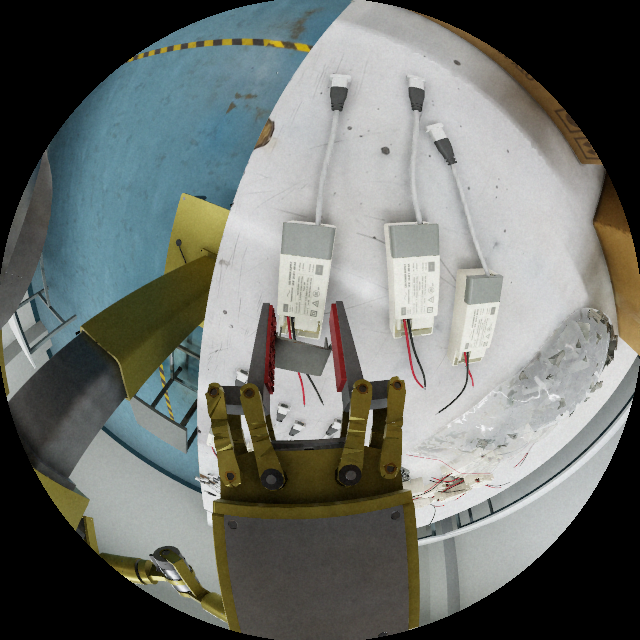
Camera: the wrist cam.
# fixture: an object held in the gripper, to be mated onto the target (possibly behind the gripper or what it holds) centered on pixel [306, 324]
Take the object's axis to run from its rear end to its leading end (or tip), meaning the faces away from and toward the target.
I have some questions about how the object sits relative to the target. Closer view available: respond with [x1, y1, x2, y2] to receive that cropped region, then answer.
[250, 280, 350, 380]
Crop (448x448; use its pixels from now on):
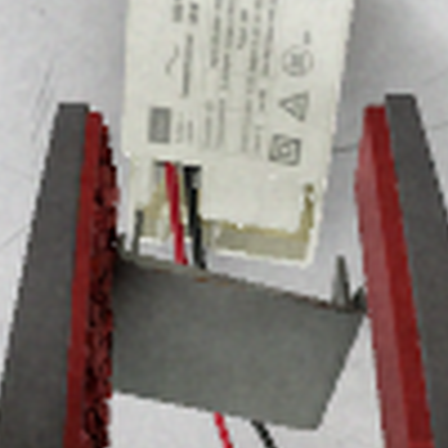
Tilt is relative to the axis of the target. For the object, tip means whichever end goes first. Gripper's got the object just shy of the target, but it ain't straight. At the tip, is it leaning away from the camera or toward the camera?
Away
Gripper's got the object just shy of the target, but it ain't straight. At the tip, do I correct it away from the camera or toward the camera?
Toward
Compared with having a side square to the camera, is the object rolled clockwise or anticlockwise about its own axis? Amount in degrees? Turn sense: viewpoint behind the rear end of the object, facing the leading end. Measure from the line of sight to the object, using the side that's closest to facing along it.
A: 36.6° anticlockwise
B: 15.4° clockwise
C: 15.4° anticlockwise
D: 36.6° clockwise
B
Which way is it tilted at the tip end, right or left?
left
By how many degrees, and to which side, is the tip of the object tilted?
9.1° to the left
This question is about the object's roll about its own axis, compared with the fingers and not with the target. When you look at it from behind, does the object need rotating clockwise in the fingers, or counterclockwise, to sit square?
counterclockwise
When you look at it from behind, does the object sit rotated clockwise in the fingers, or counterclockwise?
clockwise
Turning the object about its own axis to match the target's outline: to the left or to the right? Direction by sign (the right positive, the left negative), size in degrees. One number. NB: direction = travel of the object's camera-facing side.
-11.3
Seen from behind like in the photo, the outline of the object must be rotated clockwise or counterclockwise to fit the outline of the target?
counterclockwise
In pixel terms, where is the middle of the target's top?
(251, 198)
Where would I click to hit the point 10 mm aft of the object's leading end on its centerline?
(226, 321)
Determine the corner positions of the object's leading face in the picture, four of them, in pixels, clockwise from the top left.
(137, 208), (345, 257), (306, 358), (110, 315)
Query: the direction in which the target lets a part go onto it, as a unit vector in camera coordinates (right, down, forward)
[0.09, -0.47, 0.88]
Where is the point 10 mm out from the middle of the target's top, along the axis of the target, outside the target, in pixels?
(243, 224)
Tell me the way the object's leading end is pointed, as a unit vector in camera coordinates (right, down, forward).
[-0.08, -0.45, 0.89]
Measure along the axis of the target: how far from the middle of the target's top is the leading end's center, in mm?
30.8 mm
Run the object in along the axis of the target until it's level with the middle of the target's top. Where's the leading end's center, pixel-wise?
(252, 198)
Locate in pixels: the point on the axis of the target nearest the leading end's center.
(224, 287)
